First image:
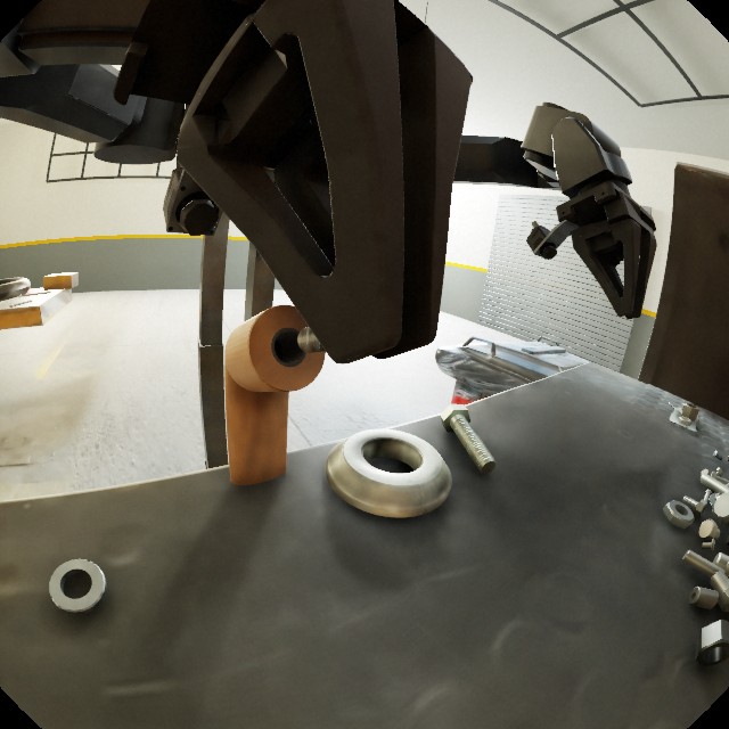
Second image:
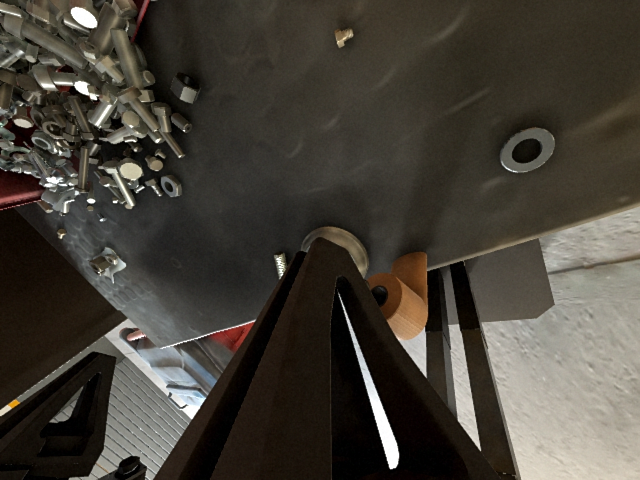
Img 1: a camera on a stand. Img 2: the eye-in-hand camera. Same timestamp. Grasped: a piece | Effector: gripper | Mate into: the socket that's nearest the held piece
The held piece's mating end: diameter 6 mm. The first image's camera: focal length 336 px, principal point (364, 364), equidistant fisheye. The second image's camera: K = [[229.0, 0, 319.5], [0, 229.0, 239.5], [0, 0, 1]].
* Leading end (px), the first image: (305, 340)
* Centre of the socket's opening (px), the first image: (289, 347)
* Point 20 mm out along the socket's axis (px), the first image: (332, 336)
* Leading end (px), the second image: (365, 288)
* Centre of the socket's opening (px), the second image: (377, 296)
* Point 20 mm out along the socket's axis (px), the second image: (347, 275)
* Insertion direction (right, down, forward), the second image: [0.69, 0.53, 0.50]
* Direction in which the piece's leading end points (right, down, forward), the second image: [0.77, 0.50, 0.39]
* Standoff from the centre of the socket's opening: 8.9 mm
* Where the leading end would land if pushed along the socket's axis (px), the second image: (377, 297)
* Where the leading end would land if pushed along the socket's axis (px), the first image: (288, 345)

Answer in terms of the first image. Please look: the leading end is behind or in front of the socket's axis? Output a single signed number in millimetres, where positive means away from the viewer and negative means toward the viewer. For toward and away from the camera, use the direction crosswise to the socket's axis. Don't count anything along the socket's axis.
-0.1

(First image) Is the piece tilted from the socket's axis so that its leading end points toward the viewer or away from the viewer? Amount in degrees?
7 deg toward
